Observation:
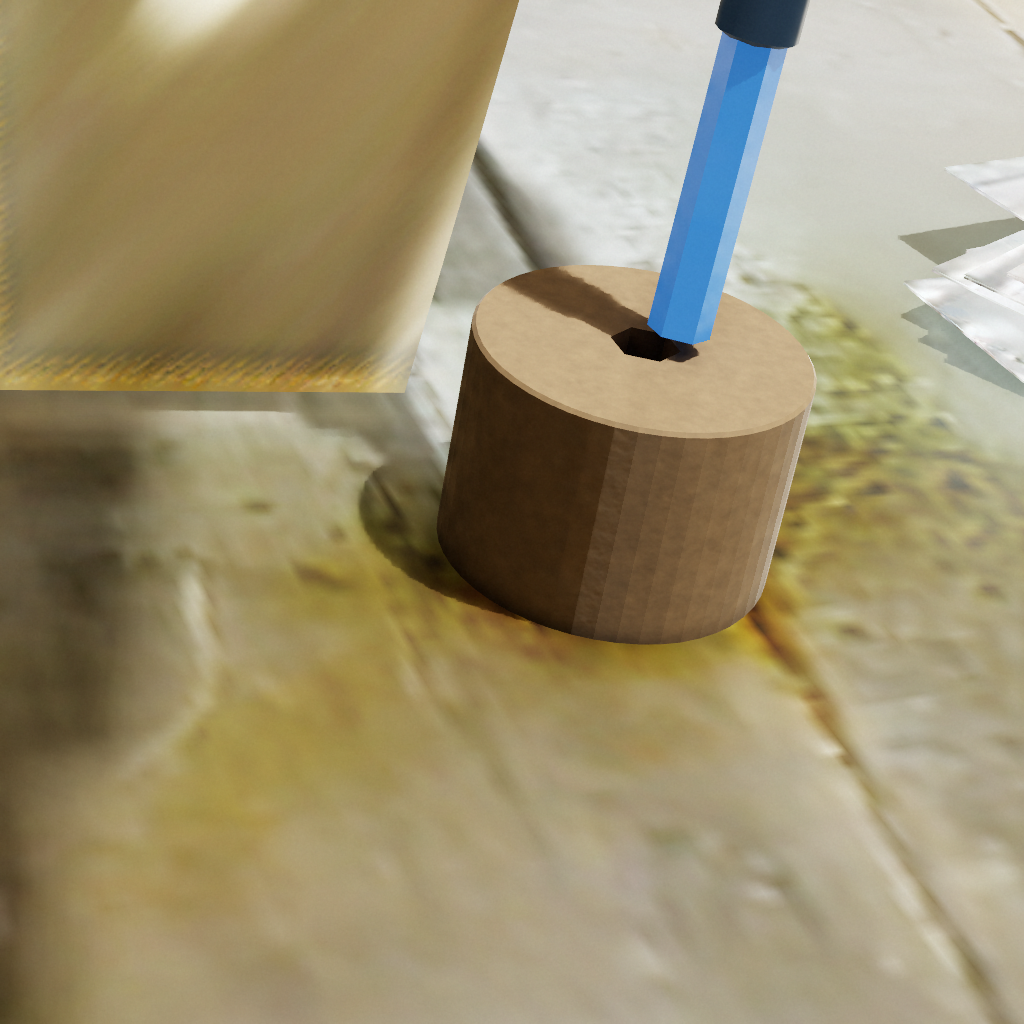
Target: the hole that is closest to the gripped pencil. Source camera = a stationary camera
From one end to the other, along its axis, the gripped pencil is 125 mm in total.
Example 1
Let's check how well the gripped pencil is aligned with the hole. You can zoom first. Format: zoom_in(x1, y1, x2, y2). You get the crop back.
zoom_in(560, 80, 870, 390)
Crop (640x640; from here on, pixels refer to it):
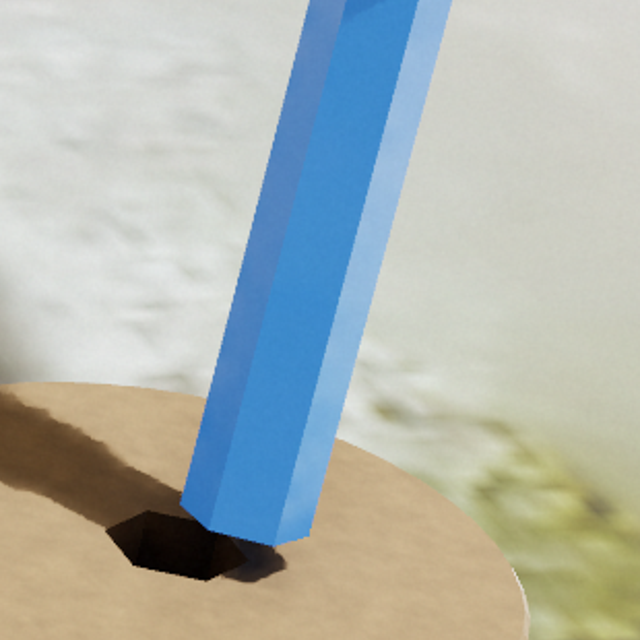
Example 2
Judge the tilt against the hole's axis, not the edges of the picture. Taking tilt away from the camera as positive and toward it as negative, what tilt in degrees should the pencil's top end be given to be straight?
-8°
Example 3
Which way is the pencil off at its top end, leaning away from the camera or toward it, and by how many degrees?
Away from the camera, 8°
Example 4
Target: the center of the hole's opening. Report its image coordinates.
(176, 545)
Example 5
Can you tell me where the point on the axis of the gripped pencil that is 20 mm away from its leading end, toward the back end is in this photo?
(314, 254)
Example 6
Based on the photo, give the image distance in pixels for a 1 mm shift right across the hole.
14.1
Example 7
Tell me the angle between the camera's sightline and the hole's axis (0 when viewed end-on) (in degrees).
63
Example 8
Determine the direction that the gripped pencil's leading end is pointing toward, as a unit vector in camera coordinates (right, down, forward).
[-0.22, 0.89, 0.39]
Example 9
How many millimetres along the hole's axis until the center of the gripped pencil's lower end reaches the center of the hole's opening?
3 mm
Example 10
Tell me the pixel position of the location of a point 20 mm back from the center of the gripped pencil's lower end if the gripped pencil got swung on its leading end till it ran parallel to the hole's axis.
(301, 265)
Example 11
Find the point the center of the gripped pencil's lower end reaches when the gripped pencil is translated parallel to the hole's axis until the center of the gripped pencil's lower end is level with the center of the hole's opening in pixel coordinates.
(236, 555)
